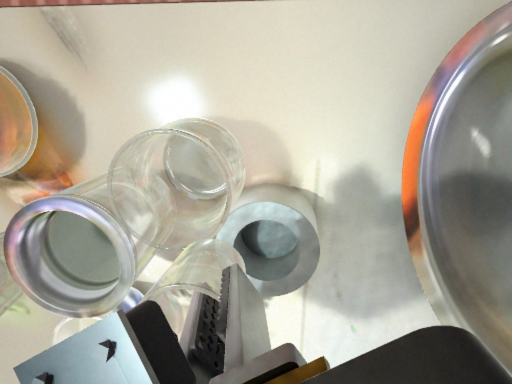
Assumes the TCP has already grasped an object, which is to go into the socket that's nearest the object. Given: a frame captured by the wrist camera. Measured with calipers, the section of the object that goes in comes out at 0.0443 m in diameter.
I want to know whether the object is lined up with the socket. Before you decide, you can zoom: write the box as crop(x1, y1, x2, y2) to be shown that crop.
crop(100, 150, 320, 370)
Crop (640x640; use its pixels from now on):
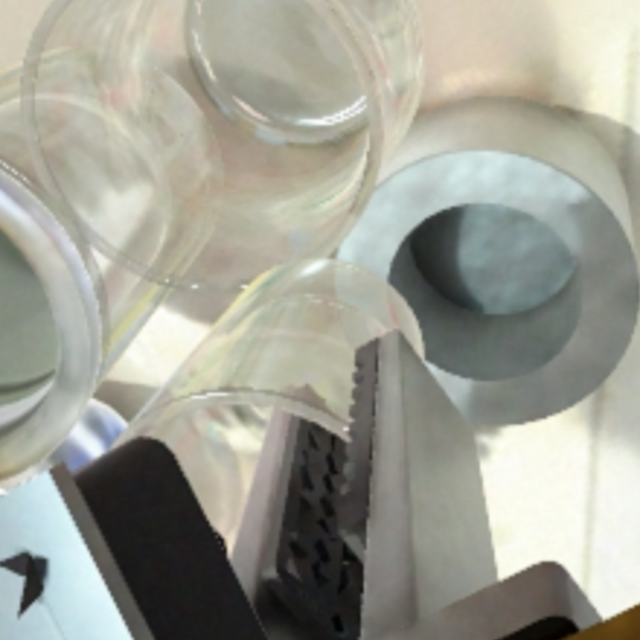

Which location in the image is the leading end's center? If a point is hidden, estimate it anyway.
(326, 343)

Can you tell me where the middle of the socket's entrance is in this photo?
(484, 294)

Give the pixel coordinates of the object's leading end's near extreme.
(350, 258)

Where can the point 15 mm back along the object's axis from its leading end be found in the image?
(310, 385)

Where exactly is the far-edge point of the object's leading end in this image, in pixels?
(304, 424)

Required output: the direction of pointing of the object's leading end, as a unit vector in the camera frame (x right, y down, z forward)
[0.07, -0.30, 0.95]

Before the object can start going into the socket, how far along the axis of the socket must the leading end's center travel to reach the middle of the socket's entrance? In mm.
39 mm

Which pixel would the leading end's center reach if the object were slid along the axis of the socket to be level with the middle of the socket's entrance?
(364, 259)

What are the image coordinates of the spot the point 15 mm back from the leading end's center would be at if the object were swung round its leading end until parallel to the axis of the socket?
(308, 385)

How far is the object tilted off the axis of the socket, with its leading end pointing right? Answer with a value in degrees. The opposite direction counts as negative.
-2

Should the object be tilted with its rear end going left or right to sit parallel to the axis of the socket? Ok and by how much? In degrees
2° left
